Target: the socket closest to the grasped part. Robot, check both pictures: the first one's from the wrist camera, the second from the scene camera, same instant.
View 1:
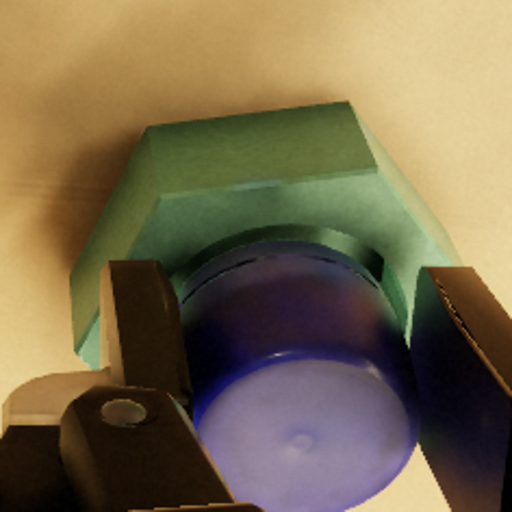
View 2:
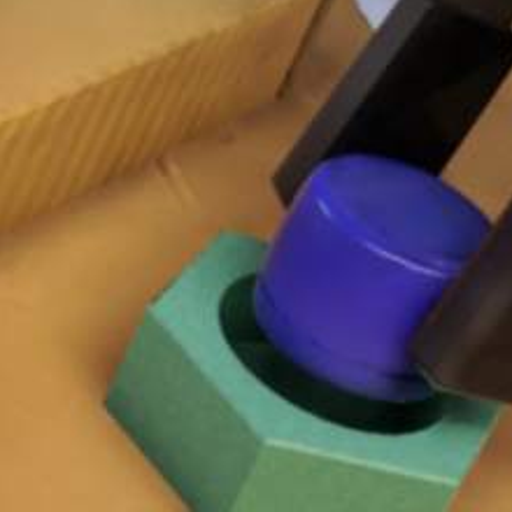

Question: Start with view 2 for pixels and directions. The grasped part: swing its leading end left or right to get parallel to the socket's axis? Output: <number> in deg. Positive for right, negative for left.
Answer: -1
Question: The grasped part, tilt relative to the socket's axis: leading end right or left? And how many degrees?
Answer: 1° right
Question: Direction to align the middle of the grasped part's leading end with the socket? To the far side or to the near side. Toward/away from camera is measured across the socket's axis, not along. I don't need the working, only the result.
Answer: near side
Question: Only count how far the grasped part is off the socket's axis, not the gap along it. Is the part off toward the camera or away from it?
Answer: away
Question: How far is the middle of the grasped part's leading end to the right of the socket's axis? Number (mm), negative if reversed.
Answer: 1
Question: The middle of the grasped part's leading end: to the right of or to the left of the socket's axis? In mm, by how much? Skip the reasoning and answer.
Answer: 1 mm right
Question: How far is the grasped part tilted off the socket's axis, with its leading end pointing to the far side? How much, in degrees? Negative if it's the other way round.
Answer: -1
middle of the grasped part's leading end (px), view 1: [274, 327]
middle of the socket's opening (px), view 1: [277, 330]
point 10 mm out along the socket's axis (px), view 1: [290, 380]
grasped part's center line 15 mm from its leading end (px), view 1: [292, 403]
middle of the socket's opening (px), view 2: [336, 350]
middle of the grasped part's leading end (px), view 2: [350, 335]
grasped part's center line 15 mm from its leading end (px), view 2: [393, 249]
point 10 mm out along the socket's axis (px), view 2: [364, 294]
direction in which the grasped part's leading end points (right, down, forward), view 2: [-0.41, 0.81, 0.41]
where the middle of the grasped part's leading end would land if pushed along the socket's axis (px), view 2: [344, 345]
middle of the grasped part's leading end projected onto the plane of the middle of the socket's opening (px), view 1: [272, 319]
